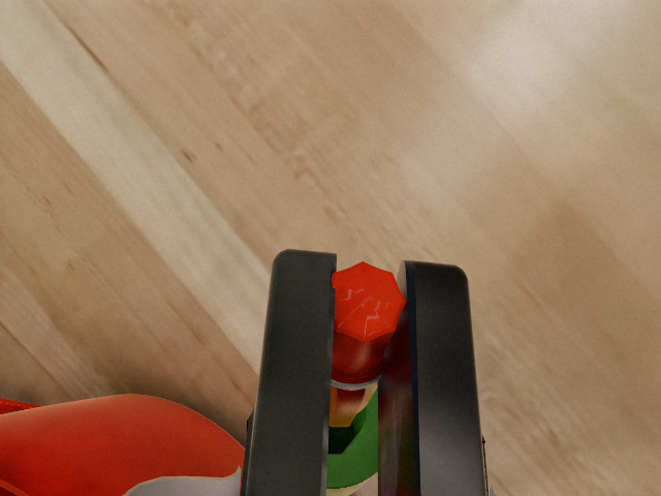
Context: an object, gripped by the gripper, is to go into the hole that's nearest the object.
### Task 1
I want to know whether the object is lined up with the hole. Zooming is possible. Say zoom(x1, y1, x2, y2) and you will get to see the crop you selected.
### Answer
zoom(180, 276, 400, 496)
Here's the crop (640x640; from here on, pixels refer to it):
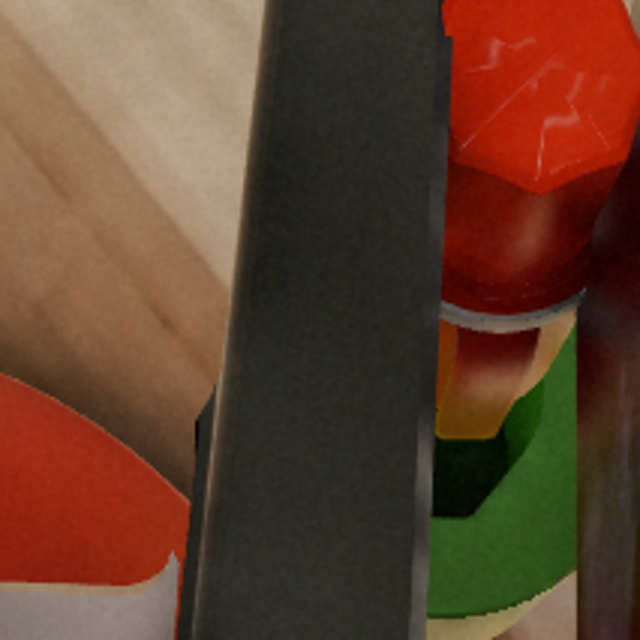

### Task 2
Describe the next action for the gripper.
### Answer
It's lined up and straight, so push it straight in.

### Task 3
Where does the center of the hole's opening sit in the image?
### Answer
[442, 402]

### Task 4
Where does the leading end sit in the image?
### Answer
[464, 326]

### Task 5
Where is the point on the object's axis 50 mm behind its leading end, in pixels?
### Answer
[533, 106]

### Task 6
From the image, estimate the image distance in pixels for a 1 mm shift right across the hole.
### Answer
14.9

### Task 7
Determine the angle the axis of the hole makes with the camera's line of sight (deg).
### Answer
9°

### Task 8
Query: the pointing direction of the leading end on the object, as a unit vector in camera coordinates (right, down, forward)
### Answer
[-0.04, 0.33, 0.94]

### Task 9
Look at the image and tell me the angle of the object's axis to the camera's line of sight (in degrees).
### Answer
9°

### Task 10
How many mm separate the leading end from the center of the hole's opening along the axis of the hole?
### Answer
Can't tell exactly from nearly end-on: probably 22 to 39 mm. A side view would settle it.

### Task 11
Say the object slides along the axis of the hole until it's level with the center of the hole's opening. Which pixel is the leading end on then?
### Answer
[441, 399]

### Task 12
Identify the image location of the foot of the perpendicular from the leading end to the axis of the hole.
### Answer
[465, 330]

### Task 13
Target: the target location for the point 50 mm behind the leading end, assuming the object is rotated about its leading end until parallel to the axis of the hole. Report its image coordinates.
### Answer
[545, 65]
